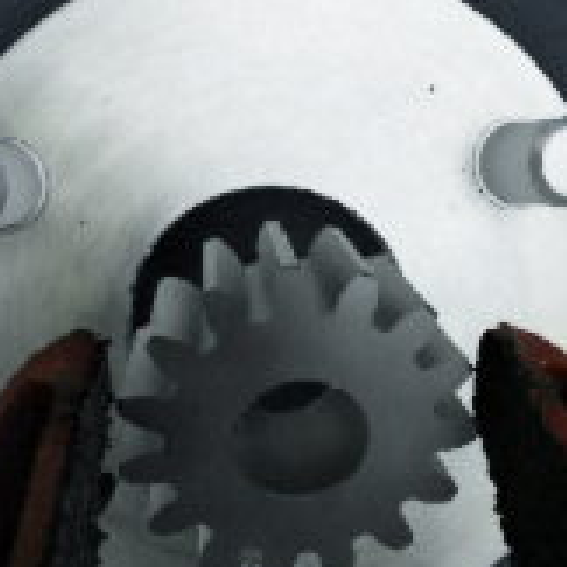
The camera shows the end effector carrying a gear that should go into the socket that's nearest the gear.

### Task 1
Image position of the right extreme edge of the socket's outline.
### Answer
[410, 324]
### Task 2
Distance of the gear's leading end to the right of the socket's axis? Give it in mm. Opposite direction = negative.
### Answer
-0.2
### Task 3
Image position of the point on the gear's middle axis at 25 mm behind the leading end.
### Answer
[301, 441]
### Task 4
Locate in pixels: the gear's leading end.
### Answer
[282, 363]
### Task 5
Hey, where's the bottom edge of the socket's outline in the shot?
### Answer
[267, 461]
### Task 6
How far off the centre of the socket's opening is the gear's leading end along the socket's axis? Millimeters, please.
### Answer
Unclear when looking along the axis: probably 25 to 40 mm. A side view would help.
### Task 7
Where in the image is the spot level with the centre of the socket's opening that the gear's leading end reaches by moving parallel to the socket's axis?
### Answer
[269, 325]
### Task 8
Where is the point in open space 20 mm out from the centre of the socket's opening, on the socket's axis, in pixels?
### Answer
[278, 354]
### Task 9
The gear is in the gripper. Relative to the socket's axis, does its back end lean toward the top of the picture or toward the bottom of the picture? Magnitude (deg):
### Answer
Down, 7°
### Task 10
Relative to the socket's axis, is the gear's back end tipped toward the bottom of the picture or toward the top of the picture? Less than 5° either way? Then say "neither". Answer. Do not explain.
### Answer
Down
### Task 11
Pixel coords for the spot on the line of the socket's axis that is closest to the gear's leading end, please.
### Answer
[283, 367]
